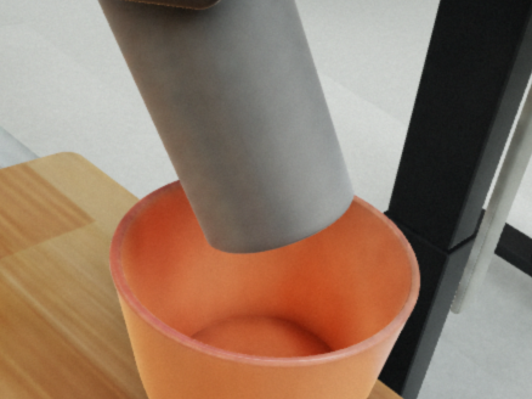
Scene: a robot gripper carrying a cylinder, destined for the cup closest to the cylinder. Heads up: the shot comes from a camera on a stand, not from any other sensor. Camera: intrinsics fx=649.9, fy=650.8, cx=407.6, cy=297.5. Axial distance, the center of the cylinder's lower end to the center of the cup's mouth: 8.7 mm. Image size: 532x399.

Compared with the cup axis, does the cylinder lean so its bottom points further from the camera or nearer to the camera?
Nearer
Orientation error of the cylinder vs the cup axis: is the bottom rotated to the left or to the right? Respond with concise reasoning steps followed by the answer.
Bottom at (281, 215)
30 mm back along its center line: (218, 49)
If it were straight, that would be at (300, 57)
The difference has a component of 85.2 px to the left
At about 6.6 px/mm, that's 85.2 / 6.6 = 12.9 mm
Its tail end leans asin(12.9 / 30) = 25° that way, so its bottom points to the right
So: Right
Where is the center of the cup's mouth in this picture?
(274, 250)
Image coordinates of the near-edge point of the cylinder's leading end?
(270, 251)
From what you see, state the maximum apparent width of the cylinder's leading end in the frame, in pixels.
154 px
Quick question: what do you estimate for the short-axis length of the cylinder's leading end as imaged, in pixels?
58 px
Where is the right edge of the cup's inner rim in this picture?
(411, 268)
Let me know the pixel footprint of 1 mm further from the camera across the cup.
3.2
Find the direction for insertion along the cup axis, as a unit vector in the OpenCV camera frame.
[-0.22, 0.73, 0.65]
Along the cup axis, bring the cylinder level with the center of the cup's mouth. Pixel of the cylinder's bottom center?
(277, 252)
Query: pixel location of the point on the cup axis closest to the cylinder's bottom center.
(278, 213)
